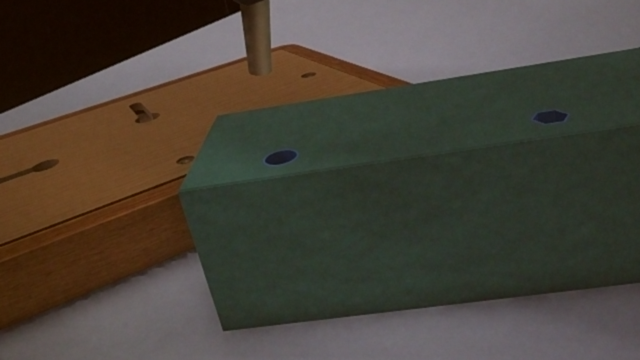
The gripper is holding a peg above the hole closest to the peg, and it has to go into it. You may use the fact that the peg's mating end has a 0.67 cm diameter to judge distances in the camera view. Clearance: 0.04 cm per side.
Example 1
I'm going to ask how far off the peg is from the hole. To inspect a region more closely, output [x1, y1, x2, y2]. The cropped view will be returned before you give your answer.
[140, 0, 360, 220]
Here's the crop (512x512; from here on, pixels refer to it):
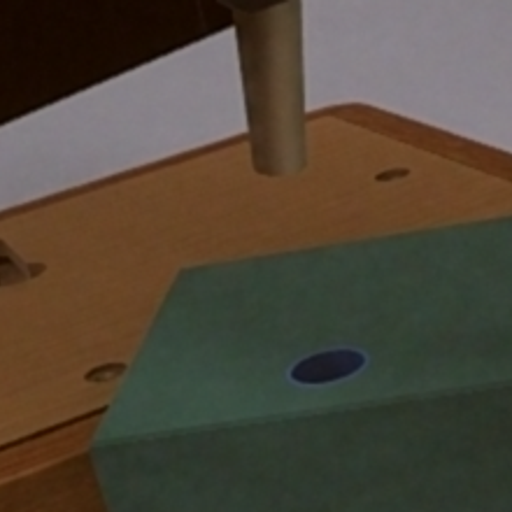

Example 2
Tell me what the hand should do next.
Swing the peg's rear end 8° left and 10° farther from the camera, pivoting on its leading end. Then guide it straight in.

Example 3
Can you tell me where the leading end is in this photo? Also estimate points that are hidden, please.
(279, 164)

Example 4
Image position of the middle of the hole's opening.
(327, 366)

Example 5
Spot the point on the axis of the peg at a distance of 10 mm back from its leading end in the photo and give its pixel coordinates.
(271, 61)

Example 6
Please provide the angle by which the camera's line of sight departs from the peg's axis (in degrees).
65

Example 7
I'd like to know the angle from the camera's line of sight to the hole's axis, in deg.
66

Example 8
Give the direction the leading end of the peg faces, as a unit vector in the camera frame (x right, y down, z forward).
[0.02, 0.82, 0.57]

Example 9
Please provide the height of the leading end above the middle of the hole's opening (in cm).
2.09

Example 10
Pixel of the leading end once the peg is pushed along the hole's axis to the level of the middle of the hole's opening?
(327, 365)

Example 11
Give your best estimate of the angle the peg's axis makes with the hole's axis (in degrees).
12
